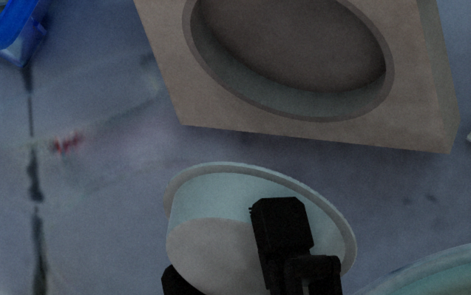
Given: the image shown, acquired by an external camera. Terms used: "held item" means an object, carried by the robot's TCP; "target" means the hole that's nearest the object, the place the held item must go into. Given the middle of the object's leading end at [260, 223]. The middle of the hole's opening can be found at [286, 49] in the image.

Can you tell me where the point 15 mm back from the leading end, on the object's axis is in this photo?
[247, 256]
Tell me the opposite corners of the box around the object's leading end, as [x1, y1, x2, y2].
[164, 159, 358, 283]
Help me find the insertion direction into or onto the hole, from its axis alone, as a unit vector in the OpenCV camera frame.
[0.32, -0.76, 0.57]
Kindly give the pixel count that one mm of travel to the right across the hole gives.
2.7
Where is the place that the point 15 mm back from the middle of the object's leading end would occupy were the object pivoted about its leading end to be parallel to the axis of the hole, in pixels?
[247, 256]
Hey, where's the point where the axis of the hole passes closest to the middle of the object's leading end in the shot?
[237, 169]
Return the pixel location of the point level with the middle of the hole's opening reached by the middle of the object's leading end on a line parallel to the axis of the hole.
[307, 104]
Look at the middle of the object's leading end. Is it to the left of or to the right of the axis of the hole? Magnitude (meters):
Right, 0.0148 m
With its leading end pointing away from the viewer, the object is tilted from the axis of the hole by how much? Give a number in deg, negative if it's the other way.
0
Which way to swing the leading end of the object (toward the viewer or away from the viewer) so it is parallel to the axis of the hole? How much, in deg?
0°
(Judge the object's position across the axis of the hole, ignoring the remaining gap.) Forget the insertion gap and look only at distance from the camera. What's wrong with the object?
Too far from the camera.
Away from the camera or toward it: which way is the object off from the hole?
away
